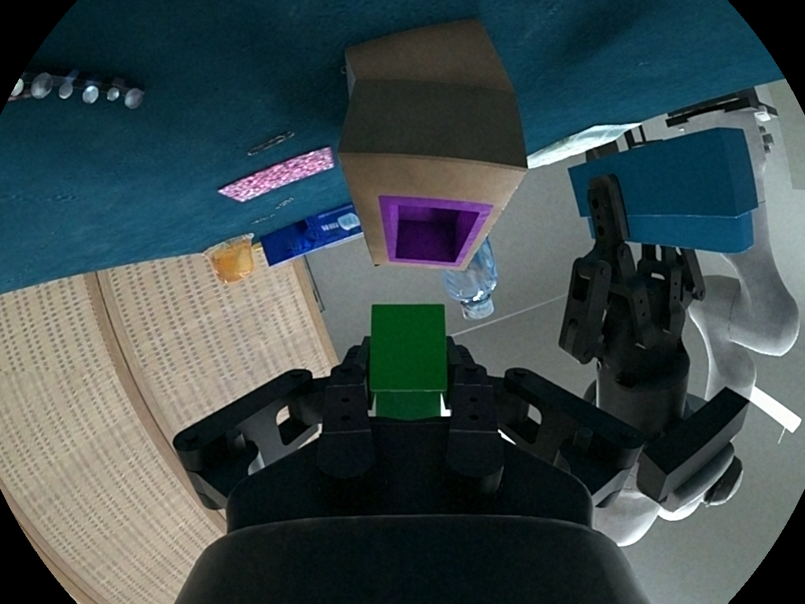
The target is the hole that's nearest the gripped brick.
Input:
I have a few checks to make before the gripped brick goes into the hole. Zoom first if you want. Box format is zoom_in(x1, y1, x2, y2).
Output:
zoom_in(230, 150, 580, 500)
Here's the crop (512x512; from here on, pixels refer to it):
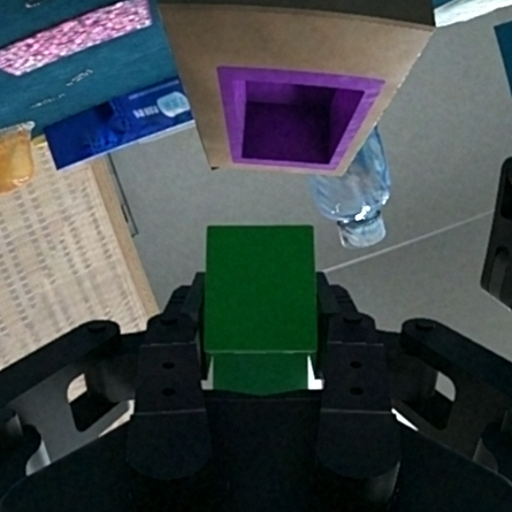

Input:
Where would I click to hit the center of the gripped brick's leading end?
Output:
[259, 251]

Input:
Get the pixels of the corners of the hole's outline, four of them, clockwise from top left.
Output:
[232, 79], [366, 90], [328, 164], [241, 158]

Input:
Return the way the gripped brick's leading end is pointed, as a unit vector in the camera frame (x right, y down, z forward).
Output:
[0.00, -0.95, 0.30]

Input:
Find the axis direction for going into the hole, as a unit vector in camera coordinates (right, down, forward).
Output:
[0.07, -0.98, 0.18]

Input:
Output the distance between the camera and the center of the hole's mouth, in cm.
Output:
15.1 cm

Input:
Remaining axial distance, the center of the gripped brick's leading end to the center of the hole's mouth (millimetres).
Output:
39.1 mm

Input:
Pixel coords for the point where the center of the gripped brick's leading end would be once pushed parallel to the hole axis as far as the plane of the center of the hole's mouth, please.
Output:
[267, 145]

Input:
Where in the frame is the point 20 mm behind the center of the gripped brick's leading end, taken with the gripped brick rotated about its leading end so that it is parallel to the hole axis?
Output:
[255, 308]

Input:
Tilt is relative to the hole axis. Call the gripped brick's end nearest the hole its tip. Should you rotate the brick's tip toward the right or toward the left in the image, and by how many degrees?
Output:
Toward the right, 4.5°

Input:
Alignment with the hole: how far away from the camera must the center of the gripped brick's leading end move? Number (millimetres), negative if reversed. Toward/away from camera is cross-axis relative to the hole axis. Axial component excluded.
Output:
-16.0

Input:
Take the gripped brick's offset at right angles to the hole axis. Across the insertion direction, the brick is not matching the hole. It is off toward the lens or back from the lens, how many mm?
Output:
Back from the lens, 16.0 mm.

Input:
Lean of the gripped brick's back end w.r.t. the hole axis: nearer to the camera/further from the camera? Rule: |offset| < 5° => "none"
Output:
Nearer

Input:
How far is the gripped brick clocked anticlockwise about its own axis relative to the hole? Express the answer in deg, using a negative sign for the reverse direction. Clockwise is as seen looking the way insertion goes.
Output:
0.5
